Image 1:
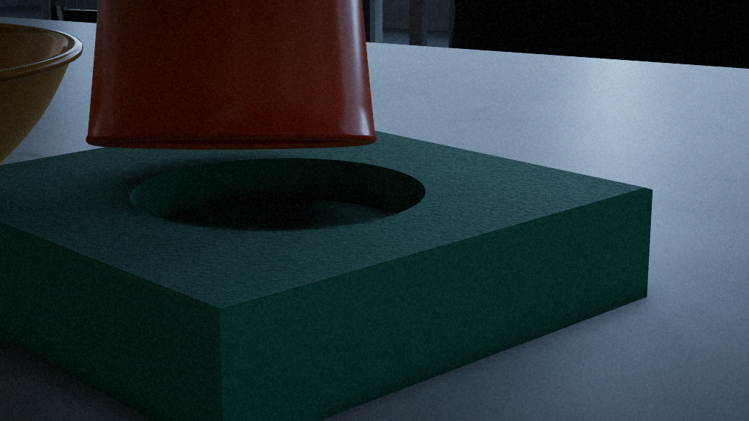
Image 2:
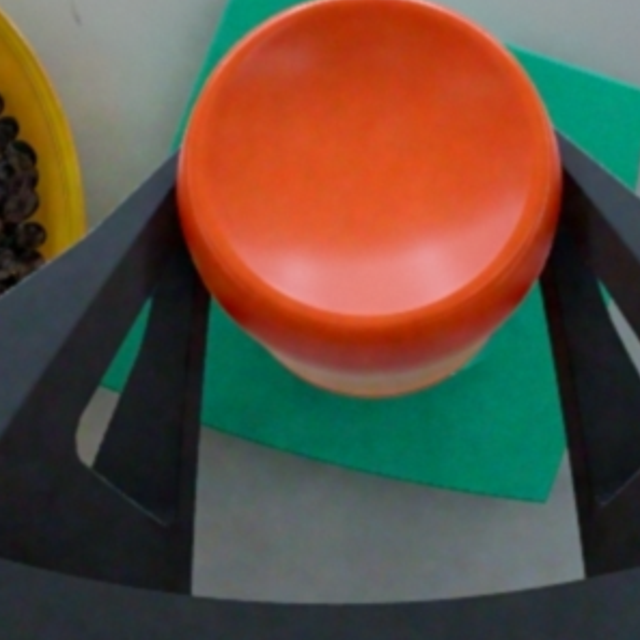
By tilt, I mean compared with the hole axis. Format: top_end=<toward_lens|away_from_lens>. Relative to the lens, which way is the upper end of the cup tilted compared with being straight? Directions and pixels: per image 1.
top_end=away_from_lens
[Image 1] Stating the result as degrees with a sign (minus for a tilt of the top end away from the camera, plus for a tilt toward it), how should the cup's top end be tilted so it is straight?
+14.4°
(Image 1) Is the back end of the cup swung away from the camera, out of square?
Yes
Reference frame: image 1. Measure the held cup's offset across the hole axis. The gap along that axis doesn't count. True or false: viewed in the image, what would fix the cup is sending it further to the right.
True
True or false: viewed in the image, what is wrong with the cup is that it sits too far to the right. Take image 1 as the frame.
False
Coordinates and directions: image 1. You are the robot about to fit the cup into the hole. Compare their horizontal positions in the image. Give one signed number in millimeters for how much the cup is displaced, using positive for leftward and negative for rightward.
+11 mm
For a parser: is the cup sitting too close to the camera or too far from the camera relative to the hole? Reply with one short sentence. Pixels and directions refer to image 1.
It is too far from the camera.
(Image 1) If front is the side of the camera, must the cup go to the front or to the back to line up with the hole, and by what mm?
To the front, 7 mm.
